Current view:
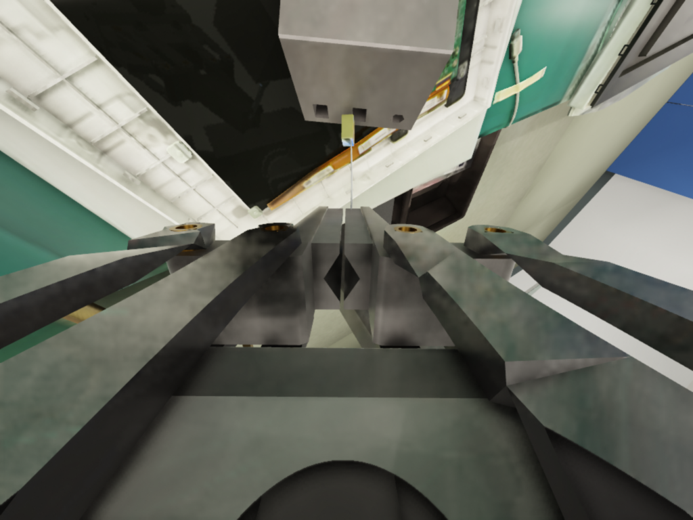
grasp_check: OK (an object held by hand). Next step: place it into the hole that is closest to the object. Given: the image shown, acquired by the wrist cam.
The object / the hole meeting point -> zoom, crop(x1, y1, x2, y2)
crop(280, 80, 390, 190)
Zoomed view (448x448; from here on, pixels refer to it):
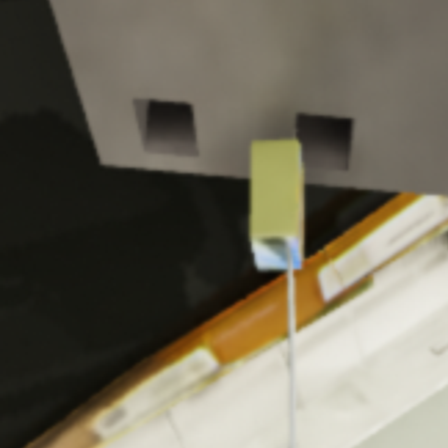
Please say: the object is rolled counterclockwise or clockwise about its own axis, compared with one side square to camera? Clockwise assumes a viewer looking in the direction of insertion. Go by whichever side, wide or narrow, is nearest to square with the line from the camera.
counterclockwise
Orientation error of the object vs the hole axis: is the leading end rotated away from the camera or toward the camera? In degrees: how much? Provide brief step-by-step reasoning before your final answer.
If it were straight, the object would be seen about 59° from end-on
It's seen about 59° from end-on
Its back end leans 59 - 59 = 0°
So: 0°
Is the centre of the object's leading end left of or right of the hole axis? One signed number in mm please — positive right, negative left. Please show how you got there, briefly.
Leading end at (278,158), hole at (323,143)
Gap along the axis ≈ 2.3 mm
Pushed straight in, it lands at (280,138)
Its miss has a component of 43.0 px left
Scale that way ≈ 8.35 px/mm
Offset = 43.0 / 8.35 = 5.1 mm
So: -5.1
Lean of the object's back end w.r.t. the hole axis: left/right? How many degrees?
4° right
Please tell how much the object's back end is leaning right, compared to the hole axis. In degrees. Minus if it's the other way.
4
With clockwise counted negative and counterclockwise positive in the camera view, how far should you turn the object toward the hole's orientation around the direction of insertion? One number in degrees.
-6°
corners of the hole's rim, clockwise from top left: (295,113), (355,118), (347,171), (293,166)
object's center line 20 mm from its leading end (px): (276,328)
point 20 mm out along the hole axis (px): (308,311)
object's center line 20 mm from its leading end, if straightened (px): (264,326)
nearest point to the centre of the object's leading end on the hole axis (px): (321,162)
